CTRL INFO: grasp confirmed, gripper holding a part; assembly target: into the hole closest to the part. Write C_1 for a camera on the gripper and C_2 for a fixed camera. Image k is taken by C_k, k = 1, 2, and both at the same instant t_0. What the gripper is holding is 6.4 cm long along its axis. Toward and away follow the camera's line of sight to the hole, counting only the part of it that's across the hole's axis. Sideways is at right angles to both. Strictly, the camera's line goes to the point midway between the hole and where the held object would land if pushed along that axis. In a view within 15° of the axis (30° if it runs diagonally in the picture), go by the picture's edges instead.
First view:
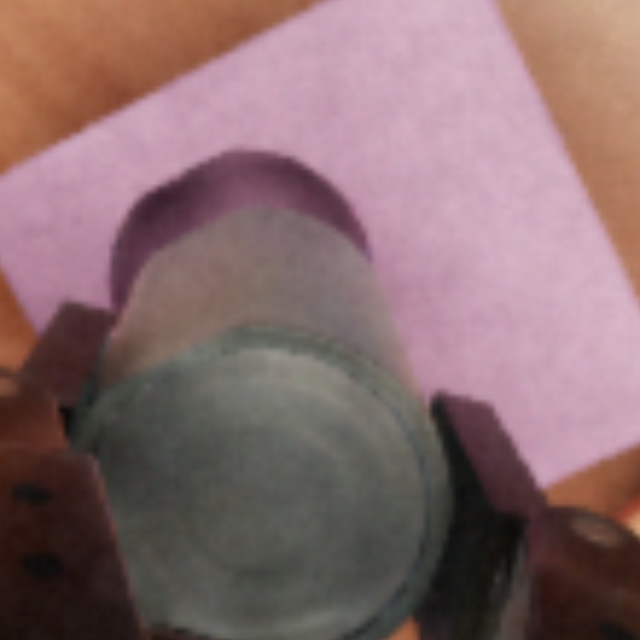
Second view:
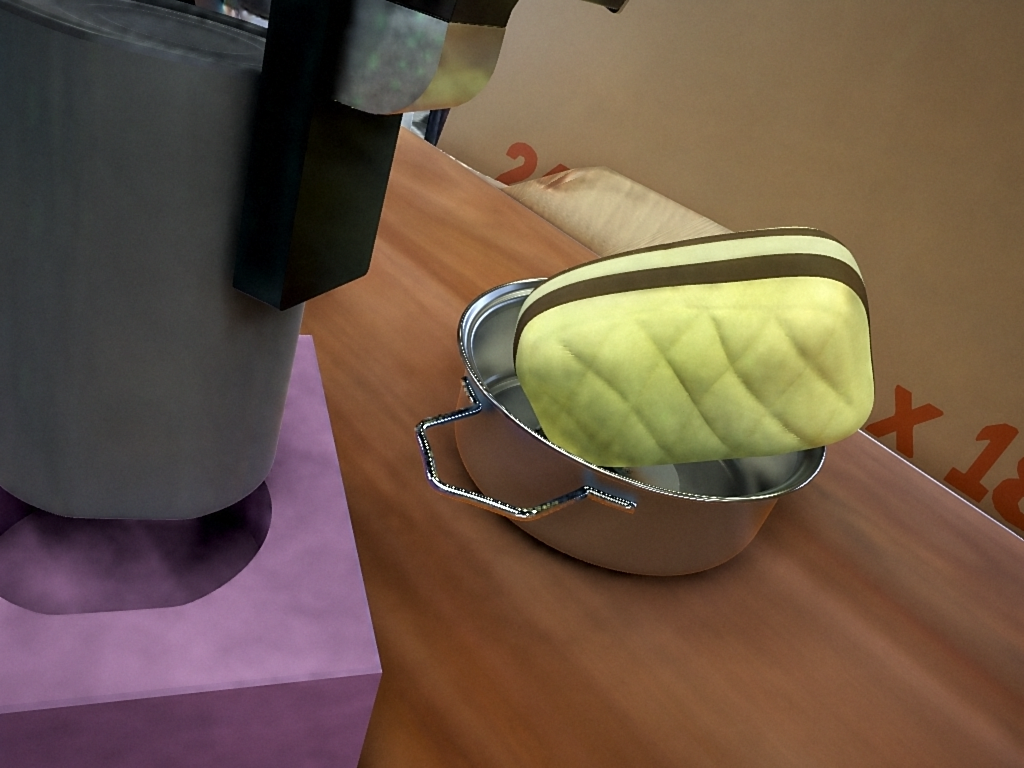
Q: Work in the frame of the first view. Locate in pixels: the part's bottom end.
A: (257, 335)
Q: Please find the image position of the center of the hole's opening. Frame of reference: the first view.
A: (240, 282)
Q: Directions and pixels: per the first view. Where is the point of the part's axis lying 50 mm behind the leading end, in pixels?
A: (255, 462)
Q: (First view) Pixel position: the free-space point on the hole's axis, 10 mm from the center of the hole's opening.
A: (240, 292)
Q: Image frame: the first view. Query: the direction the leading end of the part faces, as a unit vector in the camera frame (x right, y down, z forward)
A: [0.07, -0.27, 0.96]
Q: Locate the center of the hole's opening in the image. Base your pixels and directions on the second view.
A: (126, 507)
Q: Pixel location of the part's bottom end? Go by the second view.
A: (137, 440)
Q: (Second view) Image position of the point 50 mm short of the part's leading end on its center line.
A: (168, 130)
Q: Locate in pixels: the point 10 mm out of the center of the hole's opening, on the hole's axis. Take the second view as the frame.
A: (126, 458)
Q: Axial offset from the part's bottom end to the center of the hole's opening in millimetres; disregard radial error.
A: 7 mm
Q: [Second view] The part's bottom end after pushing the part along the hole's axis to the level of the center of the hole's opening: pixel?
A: (136, 473)
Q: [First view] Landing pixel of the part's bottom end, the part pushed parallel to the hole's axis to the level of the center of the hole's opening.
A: (256, 327)
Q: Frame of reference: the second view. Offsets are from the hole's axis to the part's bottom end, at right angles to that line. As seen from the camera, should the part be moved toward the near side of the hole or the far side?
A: near
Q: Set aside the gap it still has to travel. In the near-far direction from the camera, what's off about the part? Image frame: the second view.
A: It's too far from the camera.
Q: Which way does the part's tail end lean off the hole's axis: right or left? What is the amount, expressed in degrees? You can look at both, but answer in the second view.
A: right, 4 degrees
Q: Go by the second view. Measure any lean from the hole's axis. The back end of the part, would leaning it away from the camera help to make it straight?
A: No
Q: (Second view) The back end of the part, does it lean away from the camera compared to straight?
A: Yes
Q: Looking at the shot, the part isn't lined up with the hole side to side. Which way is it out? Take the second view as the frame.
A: Right
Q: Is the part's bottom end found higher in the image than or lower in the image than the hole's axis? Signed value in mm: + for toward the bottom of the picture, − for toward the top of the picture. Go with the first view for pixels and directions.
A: +8
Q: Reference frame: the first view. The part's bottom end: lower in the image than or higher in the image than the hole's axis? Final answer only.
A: lower
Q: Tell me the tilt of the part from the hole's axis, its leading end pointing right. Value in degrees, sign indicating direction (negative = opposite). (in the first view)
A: +1
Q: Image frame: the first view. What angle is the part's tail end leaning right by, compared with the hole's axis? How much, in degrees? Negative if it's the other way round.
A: -1
